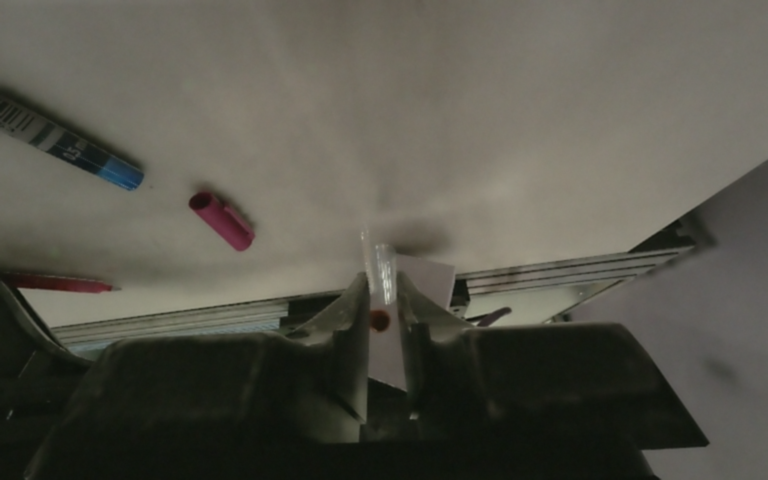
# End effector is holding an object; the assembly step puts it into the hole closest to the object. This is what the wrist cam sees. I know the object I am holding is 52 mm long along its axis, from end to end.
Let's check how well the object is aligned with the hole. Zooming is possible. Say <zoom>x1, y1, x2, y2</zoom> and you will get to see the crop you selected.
<zoom>270, 240, 440, 410</zoom>
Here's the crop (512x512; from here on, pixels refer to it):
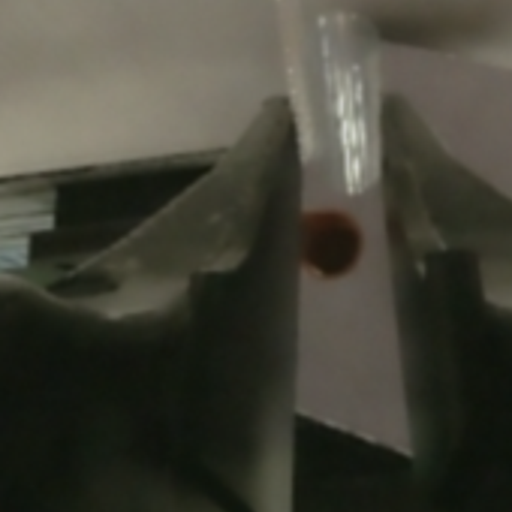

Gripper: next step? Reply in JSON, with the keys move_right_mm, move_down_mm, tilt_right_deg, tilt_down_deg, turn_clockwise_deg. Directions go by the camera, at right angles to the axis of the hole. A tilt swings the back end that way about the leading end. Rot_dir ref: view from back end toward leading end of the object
{"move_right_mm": -11.7, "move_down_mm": 8.0, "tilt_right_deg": -9, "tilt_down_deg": 16, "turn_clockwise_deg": 0}

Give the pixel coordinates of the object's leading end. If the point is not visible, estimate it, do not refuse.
[341, 163]

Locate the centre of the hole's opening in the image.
[321, 241]

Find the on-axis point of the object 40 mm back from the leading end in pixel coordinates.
[327, 19]

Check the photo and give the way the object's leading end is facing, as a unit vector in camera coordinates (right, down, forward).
[0.05, 0.68, 0.73]

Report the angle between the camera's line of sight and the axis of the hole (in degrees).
18°

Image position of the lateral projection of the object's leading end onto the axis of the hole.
[279, 209]

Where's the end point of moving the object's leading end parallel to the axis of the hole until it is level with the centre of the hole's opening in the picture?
[374, 201]

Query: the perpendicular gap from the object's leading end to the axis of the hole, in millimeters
14.2 mm
